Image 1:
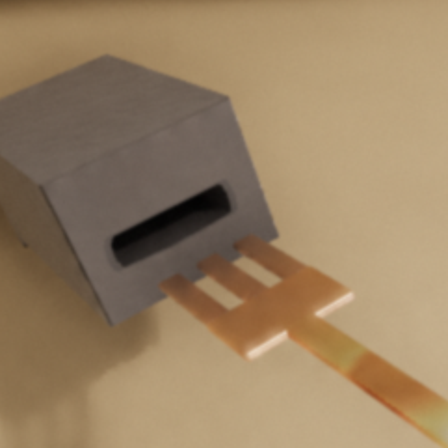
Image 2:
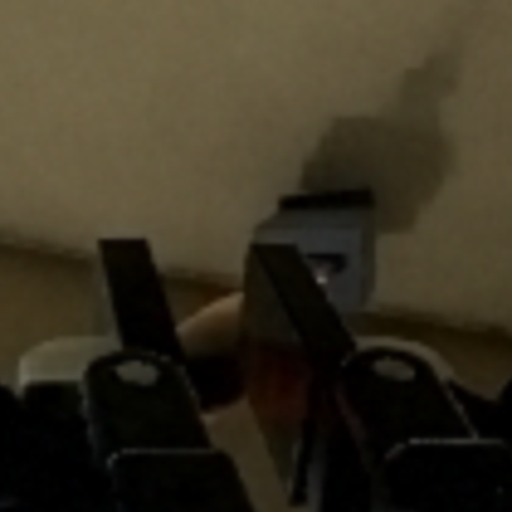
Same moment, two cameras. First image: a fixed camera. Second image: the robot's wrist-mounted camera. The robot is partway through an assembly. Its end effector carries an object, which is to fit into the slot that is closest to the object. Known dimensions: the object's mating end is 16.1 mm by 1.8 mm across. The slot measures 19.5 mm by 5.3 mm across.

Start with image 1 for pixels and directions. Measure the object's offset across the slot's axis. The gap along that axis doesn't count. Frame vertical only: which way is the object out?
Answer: Toward the bottom
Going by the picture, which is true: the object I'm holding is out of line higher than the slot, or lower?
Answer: lower
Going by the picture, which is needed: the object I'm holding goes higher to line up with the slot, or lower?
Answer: higher
